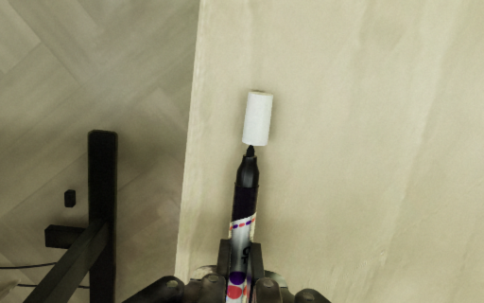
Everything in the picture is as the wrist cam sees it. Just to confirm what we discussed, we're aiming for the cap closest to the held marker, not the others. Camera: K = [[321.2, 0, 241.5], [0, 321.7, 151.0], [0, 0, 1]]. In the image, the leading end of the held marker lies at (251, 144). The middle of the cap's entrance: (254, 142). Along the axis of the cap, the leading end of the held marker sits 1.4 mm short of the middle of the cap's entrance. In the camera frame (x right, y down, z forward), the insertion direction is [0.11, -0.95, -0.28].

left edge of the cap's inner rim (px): (242, 140)
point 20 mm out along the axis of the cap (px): (250, 175)
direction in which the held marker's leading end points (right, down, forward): [0.10, -0.97, -0.22]
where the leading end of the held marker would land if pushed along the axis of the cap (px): (251, 142)
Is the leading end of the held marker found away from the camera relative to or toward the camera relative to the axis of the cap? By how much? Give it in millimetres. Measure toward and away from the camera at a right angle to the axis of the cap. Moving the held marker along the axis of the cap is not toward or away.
Can't tell exactly from this view: somewhere between 7.0 mm toward and 3.0 mm away. I'd look again from closer, or from another side.
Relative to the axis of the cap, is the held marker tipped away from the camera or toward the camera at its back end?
toward
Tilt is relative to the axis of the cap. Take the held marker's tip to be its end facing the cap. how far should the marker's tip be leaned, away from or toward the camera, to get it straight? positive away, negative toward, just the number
-4°
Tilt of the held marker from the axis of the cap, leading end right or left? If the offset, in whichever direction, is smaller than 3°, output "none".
none
